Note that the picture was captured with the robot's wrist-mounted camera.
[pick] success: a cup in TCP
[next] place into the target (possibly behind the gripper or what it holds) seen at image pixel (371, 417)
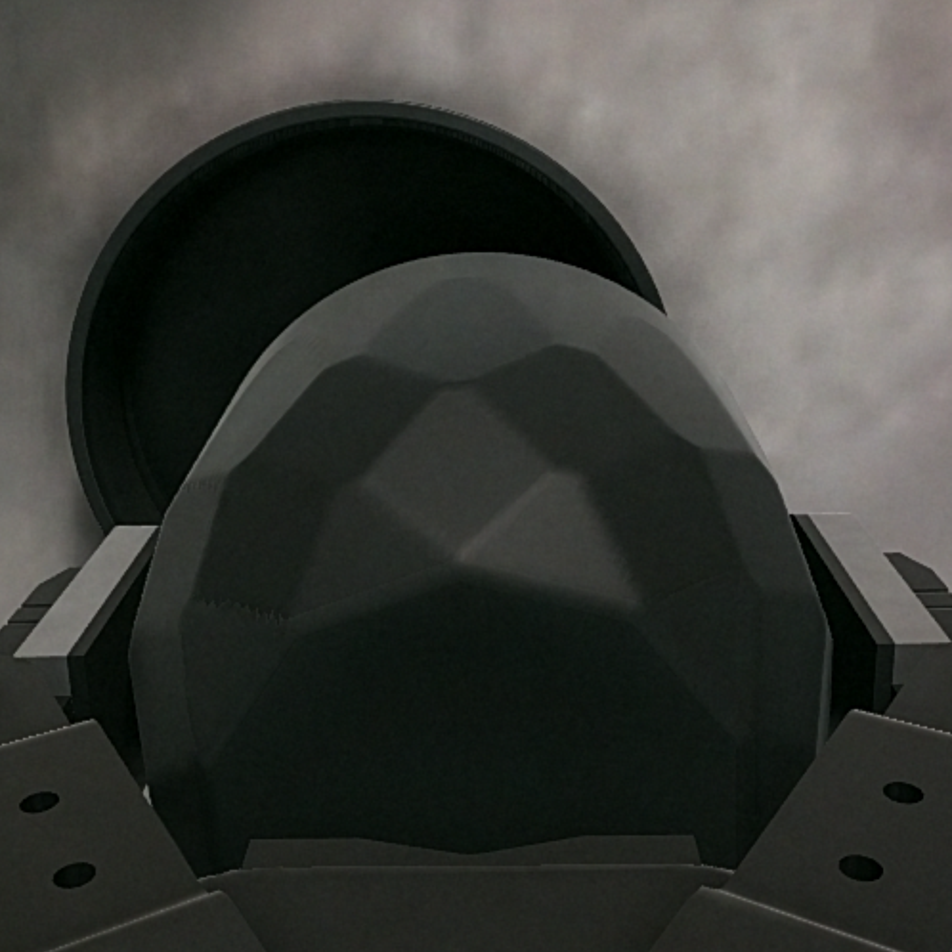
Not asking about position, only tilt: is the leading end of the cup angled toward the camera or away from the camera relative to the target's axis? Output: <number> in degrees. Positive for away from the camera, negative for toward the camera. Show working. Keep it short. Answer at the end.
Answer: Leading end at (483, 528)
50 mm back along its center line: (479, 721)
If it were straight, that would be at (482, 707)
The difference has a component of 13.9 px away from the camera
At about 9.18 px/mm, that's 13.9 / 9.18 = 1.5 mm
Its back end leans asin(1.5 / 50) = 2° that way, so its leading end points toward the camera
Answer: -2
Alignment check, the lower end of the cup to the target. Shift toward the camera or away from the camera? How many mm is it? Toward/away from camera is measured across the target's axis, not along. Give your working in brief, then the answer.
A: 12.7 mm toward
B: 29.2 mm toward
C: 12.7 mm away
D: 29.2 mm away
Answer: Leading end at (483, 528), target at (371, 417)
Gap along the axis ≈ 2.0 mm
Pushed straight in, it lands at (483, 523)
Its miss has a component of 89.1 px away from the camera
Scale that way ≈ 7.0 px/mm
Offset = 89.1 / 7.0 = 12.7 mm
Answer: A
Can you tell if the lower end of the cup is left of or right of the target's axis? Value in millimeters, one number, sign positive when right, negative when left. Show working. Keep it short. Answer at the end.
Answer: Leading end at (483, 528), target at (371, 417)
Gap along the axis ≈ 2.0 mm
Pushed straight in, it lands at (483, 523)
Its miss has a component of 125.2 px right
Scale that way ≈ 7.36 px/mm
Offset = 125.2 / 7.36 = 17.0 mm
Answer: 17.0
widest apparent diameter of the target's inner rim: 585 px
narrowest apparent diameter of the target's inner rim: 554 px
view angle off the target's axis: 16°
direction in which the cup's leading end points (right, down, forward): [0.03, -0.30, 0.95]
